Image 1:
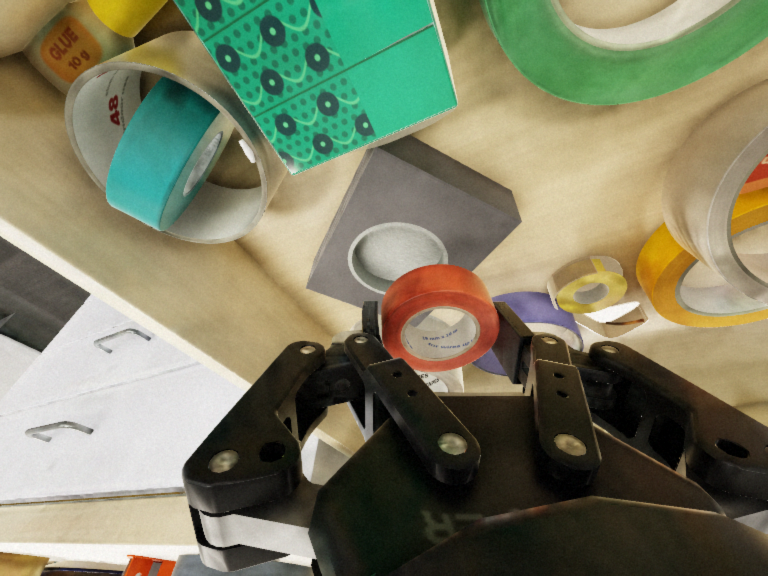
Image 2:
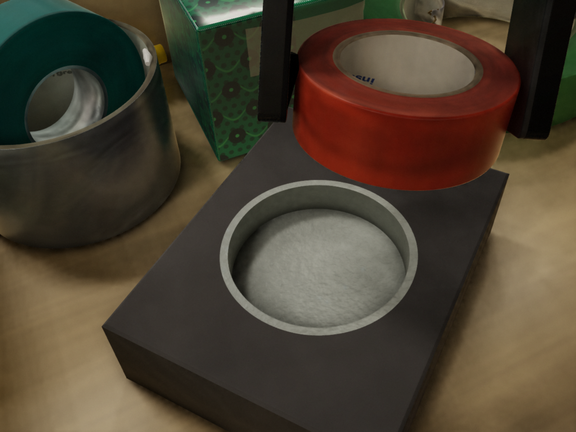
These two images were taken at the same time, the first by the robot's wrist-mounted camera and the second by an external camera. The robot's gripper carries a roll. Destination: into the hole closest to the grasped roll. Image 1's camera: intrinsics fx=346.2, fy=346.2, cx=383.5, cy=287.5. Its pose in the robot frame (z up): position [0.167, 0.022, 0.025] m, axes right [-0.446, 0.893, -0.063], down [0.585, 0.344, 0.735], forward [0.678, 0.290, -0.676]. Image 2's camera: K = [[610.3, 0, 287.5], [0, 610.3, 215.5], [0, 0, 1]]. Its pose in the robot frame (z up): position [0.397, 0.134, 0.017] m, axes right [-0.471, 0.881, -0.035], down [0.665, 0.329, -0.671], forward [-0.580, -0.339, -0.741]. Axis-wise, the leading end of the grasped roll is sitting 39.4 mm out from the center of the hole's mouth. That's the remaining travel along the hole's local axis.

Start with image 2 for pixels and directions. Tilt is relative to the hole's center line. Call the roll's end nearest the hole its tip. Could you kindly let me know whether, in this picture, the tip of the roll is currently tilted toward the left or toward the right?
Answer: The tip is tilted toward the left.
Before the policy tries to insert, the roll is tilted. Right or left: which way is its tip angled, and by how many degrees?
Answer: Left, 4 degrees
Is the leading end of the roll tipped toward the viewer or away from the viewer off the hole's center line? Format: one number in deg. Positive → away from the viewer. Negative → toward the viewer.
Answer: -9
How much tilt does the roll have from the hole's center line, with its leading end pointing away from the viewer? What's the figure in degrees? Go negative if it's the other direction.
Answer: -9
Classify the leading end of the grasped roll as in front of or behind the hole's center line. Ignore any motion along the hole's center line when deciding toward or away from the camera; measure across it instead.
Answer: Behind
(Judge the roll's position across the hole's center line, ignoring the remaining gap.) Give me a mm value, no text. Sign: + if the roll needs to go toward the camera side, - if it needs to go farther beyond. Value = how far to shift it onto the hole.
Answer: 10
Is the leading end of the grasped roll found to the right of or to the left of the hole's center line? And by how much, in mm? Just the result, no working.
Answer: 19 mm right
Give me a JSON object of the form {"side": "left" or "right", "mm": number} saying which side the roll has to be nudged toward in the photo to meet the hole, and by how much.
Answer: {"side": "left", "mm": 19}
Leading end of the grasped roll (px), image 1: [434, 307]
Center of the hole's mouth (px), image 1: [397, 263]
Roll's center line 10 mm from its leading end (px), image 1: [437, 321]
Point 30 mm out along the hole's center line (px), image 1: [395, 301]
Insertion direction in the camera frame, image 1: [0.06, -0.73, 0.68]
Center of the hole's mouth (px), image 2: [318, 249]
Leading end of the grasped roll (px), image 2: [394, 129]
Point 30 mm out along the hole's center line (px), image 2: [318, 177]
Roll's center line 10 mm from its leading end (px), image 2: [401, 94]
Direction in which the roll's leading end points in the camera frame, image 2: [-0.05, 0.77, 0.63]
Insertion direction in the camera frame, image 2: [0.03, 0.67, 0.74]
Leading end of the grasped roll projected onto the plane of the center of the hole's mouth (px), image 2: [382, 229]
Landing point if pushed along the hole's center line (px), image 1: [432, 254]
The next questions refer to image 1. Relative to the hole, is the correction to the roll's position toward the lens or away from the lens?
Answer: Away from the lens
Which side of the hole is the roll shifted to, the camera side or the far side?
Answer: The camera side, 7 mm.
